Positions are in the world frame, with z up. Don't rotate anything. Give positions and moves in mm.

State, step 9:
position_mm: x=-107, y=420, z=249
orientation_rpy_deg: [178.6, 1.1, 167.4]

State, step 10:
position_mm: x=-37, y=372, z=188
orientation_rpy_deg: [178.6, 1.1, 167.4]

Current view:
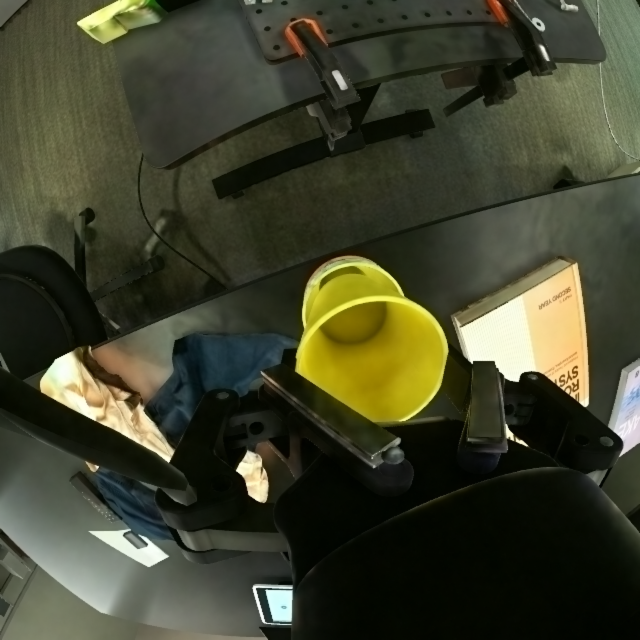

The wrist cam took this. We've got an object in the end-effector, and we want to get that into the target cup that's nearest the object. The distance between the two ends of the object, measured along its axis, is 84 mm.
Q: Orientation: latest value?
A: [178.6, 1.1, 167.4]
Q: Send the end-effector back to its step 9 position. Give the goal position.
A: x=-107, y=420, z=249
